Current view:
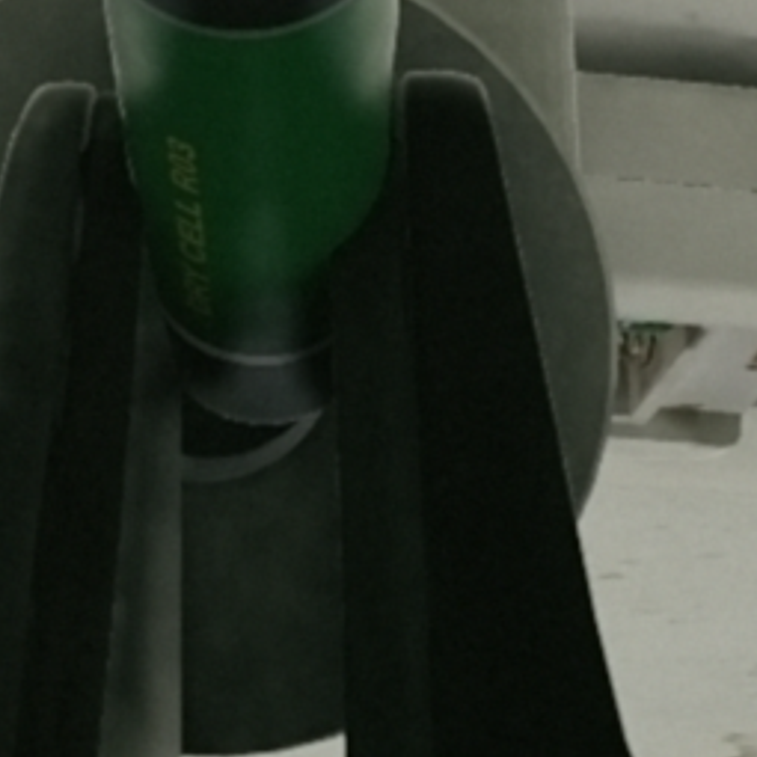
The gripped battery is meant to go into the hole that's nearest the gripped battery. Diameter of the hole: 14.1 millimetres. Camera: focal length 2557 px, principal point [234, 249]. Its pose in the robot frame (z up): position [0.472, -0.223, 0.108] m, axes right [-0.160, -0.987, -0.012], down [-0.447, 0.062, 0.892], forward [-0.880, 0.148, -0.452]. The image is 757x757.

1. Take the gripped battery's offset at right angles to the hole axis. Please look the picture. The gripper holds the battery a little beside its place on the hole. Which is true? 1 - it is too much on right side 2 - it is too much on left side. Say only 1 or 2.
1
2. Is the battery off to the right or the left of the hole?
It's off to the right.
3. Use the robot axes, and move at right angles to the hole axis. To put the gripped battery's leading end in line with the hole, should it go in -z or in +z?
+z
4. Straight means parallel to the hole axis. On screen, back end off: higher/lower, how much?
Higher, 25°
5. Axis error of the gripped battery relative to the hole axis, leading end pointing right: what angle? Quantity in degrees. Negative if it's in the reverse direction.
1
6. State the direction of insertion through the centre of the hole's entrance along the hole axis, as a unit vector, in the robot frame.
[-0.87, 0.12, -0.48]
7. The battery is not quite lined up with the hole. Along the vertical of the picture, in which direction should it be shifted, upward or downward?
Downward
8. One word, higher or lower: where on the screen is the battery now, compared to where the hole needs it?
higher
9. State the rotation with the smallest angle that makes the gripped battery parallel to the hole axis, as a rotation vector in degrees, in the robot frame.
[-3, -25, 0]
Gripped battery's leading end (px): [268, 335]
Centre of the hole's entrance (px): [204, 349]
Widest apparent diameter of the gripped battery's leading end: 209 px
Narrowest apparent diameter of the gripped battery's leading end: 193 px
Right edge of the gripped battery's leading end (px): [373, 334]
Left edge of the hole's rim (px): [71, 349]
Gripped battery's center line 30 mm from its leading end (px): [252, 29]
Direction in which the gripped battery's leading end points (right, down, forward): [0.03, 0.40, 0.92]
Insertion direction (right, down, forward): [0.02, -0.03, 1.00]
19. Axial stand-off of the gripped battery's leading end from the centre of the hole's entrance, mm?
Hard to tell from nearly end-on: probably 4 to 19 mm. A side view would settle it.
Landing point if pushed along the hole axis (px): [271, 315]
